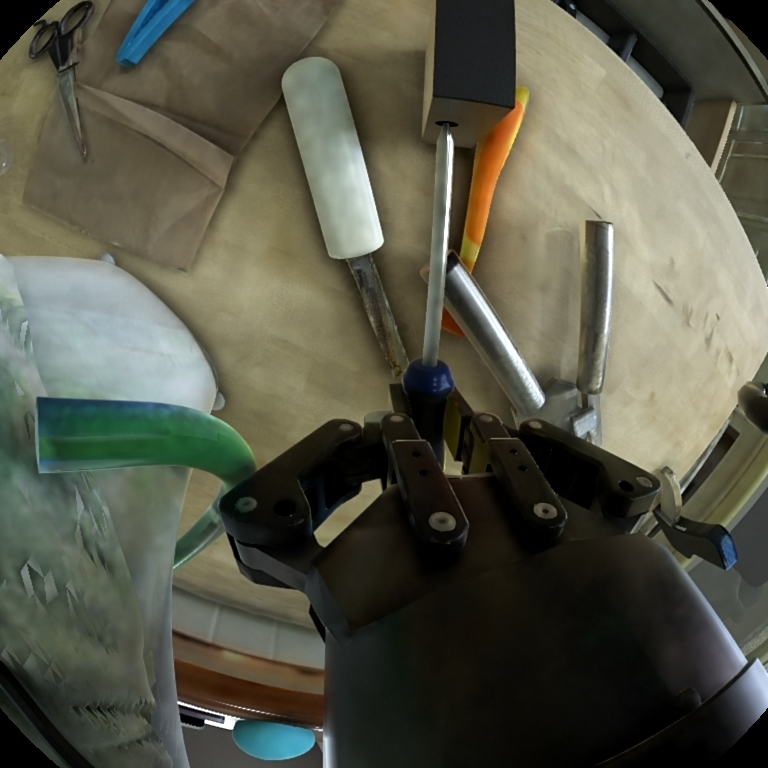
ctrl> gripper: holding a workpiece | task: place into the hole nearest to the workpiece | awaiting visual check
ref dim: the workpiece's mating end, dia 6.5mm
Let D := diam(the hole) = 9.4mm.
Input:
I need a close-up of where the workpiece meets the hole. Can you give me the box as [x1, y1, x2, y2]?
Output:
[390, 90, 500, 200]
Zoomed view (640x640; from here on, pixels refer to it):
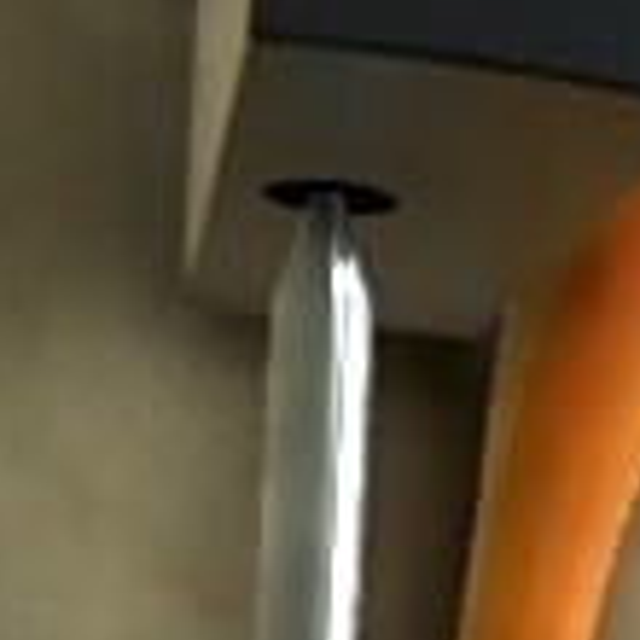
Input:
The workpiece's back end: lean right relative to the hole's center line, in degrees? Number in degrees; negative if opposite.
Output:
+1
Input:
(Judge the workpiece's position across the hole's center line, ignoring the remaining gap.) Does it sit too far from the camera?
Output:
No.
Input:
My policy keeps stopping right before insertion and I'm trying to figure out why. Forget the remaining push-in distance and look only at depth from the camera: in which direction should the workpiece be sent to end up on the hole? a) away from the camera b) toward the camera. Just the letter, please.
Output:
a
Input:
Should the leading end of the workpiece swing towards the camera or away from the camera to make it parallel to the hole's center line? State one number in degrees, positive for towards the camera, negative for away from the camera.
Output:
-1
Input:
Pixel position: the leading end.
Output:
(327, 194)
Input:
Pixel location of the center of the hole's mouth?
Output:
(330, 197)
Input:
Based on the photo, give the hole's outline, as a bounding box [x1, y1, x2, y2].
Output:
[261, 179, 399, 215]
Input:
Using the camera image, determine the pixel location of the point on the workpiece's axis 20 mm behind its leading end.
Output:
(316, 477)
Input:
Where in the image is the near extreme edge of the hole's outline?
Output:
(331, 180)
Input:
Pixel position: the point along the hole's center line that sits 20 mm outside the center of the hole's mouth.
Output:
(315, 461)
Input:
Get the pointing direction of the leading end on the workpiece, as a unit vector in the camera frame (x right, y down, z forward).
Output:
[0.03, -0.88, -0.47]
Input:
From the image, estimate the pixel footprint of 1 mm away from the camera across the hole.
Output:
3.6
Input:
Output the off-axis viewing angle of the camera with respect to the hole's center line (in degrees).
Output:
74 degrees
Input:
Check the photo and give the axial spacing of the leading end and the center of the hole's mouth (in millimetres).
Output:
2.5 mm
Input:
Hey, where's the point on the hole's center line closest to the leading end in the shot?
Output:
(329, 230)
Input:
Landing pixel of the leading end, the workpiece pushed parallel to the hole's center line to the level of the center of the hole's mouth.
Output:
(328, 160)
